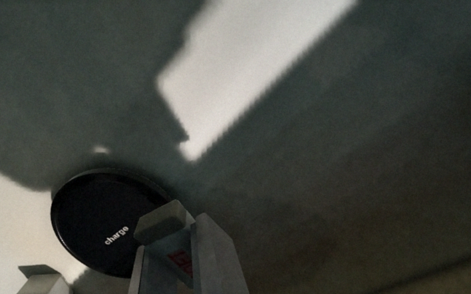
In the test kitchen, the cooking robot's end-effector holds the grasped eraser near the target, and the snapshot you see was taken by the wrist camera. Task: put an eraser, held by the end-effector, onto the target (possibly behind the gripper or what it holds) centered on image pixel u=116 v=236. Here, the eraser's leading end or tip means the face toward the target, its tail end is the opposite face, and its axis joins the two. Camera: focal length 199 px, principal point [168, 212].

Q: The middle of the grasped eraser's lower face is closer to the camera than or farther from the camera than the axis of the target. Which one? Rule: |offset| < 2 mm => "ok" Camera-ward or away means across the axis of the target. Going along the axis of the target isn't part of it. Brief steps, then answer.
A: Leading end at [184, 238], target at [116, 236]
Gap along the axis ≈ 29.0 mm
Pushed straight on, it lands at [186, 204]
Its miss has a component of 50.8 px closer to the camera
Scale that way ≈ 1.29 px/mm
Offset = 50.8 / 1.29 = 39.4 mm
So: Closer
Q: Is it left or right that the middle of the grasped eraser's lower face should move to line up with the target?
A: Left
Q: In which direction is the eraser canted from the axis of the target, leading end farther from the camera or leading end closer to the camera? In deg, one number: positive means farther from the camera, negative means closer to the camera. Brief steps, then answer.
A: If it were straight, the eraser would be seen about 41° from end-on
It's seen about 44° from end-on
Its tail end leans 44 - 41 = 3° farther from the camera, so its leading end points closer to the camera
So: -3
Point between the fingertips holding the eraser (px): [182, 244]
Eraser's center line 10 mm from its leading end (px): [183, 256]
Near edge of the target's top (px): [129, 177]
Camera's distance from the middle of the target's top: 13.6 cm
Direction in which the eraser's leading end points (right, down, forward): [0.10, -0.59, 0.80]
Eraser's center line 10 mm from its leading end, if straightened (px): [182, 255]
